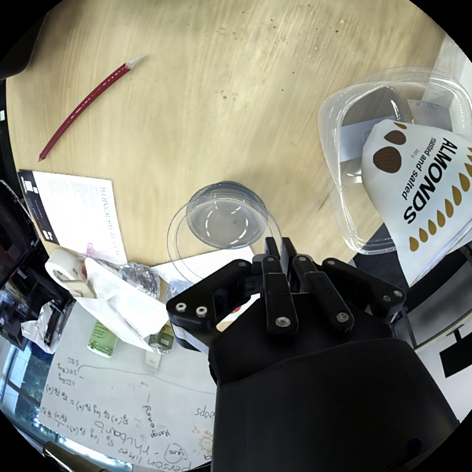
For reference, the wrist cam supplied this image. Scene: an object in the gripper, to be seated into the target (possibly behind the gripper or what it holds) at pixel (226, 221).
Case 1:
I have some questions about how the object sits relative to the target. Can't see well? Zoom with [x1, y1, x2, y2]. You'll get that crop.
[140, 100, 310, 270]
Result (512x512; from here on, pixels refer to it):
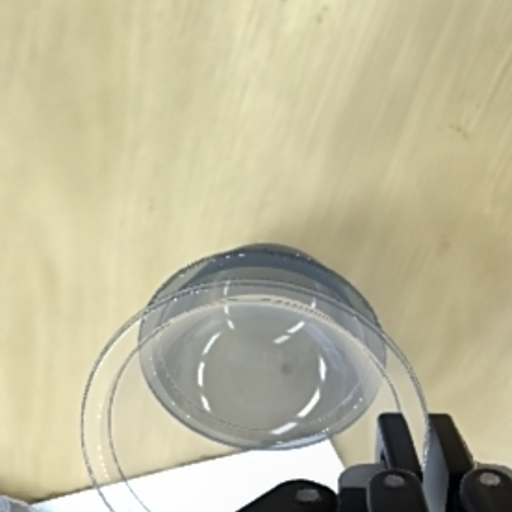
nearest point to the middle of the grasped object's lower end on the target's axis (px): [255, 398]
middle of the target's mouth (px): [259, 365]

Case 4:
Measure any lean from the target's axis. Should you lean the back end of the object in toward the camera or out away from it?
away

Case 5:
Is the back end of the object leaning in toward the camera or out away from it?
toward

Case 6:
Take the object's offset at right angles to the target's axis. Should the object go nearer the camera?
No
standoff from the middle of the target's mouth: 19 mm
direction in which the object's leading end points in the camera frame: [0.03, -0.47, 0.88]
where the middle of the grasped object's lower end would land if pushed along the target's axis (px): [268, 341]
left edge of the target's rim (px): [151, 349]
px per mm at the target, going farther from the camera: 2.0
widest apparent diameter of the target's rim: 220 px
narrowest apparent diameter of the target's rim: 173 px
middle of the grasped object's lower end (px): [263, 374]
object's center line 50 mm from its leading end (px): [252, 449]
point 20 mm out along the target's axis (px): [254, 399]
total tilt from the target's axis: 15°
